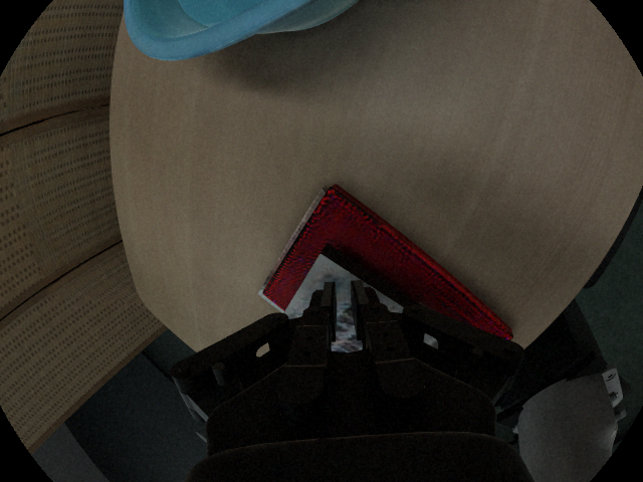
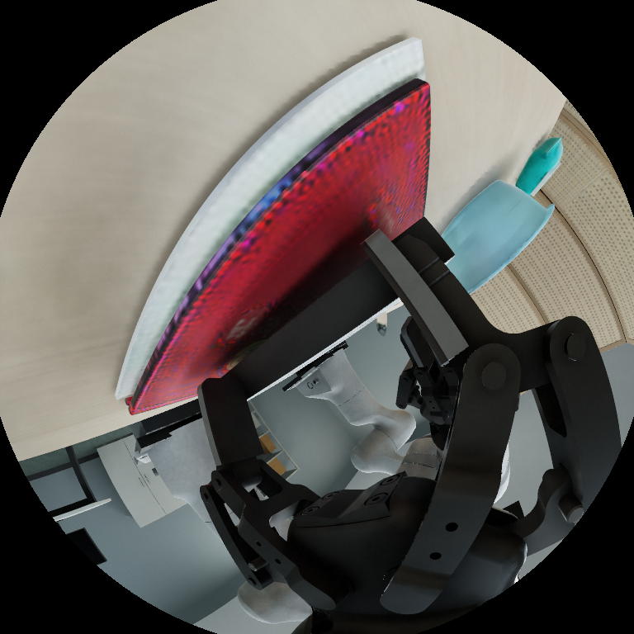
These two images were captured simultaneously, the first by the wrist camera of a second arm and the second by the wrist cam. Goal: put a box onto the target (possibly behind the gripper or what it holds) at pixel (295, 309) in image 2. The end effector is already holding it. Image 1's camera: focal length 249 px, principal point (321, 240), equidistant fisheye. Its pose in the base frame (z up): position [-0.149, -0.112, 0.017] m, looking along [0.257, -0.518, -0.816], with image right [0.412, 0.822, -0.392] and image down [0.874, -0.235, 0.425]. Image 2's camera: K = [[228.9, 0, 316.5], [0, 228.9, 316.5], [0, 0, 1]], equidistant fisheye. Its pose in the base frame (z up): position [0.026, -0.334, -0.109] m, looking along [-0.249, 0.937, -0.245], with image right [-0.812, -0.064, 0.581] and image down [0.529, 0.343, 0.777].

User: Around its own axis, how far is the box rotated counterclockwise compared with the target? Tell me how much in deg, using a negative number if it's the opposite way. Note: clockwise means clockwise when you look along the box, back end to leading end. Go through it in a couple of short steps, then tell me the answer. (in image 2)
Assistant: Across its leading end, its midline runs from (249, 374) to (420, 245)
Matched to the target, that would run from (245, 375) to (420, 246)
So it's rolled about 3° counterclockwise
=> 3
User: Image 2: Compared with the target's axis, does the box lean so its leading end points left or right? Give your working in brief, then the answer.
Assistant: Leading end at (320, 320)
10 mm back along its center line: (330, 334)
If it were straight, that would be at (330, 333)
The difference has a component of 0.9 px left
At about 1.67 px/mm, that's 0.9 / 1.67 = 0.5 mm
Its back end leans asin(0.5 / 10) = 3° that way, so its leading end points right
=> Right
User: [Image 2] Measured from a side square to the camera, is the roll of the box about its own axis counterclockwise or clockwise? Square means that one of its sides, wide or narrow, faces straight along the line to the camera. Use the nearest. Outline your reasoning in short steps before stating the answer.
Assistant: Across its leading end, its midline runs from (249, 374) to (420, 245)
Square to the camera, that would run from (228, 382) to (413, 258)
So it's rolled about 22° counterclockwise
=> Counterclockwise
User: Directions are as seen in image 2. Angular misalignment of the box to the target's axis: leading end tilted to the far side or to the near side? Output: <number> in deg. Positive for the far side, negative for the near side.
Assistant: -5
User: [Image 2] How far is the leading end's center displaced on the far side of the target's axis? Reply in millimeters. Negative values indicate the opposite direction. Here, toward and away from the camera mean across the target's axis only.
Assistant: -1.2
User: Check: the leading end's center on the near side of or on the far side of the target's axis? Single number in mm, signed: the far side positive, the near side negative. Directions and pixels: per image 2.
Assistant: -1.2
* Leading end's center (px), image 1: (371, 326)
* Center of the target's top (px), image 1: (380, 320)
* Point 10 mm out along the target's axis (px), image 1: (378, 328)
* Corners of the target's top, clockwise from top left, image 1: (326, 182), (515, 338), (407, 395), (261, 293)
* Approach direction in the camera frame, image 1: [0.39, -0.43, 0.82]
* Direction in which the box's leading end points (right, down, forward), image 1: [0.30, -0.43, 0.85]
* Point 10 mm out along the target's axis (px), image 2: (304, 322)
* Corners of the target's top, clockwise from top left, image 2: (431, 80), (424, 233), (261, 375), (129, 416)
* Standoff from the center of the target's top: 15.7 mm
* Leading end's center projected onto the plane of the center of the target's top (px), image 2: (306, 301)
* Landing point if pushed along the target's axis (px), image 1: (375, 315)
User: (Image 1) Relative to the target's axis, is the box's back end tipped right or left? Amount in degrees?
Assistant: 6° right
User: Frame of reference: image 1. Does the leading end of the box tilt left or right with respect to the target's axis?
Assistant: Left
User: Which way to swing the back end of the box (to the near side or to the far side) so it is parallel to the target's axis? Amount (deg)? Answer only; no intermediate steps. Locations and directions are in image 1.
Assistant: 1° to the far side
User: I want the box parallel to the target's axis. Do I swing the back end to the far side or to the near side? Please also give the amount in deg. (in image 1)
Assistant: 1° to the far side
